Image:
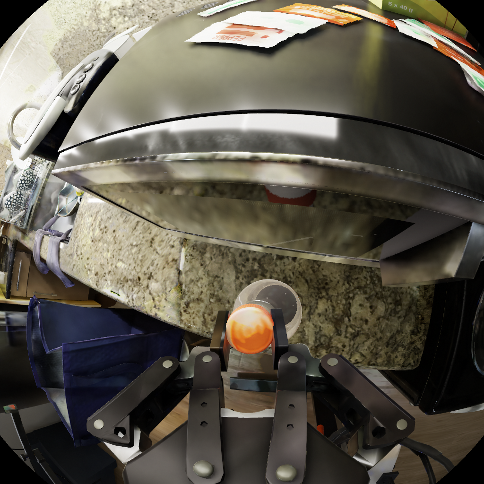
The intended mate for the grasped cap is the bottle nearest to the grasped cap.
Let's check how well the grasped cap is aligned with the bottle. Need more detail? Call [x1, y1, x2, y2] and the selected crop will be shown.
[200, 270, 300, 370]
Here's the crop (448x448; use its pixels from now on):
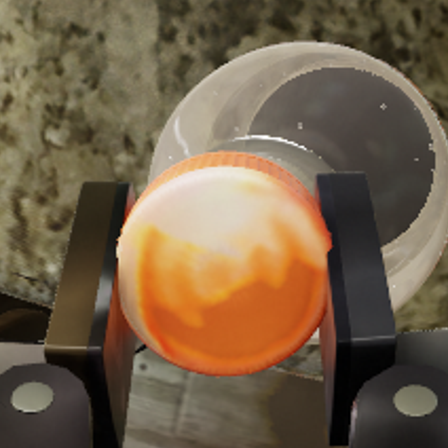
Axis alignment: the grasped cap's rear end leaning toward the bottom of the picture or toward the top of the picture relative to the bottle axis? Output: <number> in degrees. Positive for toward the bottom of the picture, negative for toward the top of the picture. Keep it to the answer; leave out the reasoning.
2
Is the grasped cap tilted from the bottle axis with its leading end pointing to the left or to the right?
Left
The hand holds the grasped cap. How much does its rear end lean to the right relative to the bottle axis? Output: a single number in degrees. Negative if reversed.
11
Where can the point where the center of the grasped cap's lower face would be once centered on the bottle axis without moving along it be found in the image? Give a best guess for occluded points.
(225, 256)
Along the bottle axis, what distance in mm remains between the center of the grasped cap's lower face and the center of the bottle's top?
Unclear from nearly end-on: about 24 to 41 mm. A side view would settle it.
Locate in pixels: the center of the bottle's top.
(258, 229)
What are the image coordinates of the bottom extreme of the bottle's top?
(258, 320)
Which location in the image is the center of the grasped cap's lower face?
(226, 250)
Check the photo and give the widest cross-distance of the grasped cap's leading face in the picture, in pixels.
203 px
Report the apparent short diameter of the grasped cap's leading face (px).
193 px
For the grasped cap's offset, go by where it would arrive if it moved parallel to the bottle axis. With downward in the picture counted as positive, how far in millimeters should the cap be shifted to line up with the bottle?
+1 mm
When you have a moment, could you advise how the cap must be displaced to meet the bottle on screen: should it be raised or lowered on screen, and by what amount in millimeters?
Lowered, 1 mm
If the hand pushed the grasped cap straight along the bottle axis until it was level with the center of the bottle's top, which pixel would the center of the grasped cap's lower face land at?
(259, 224)
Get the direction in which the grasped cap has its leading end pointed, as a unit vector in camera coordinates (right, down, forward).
[0.05, 0.20, 0.98]
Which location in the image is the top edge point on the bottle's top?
(258, 135)
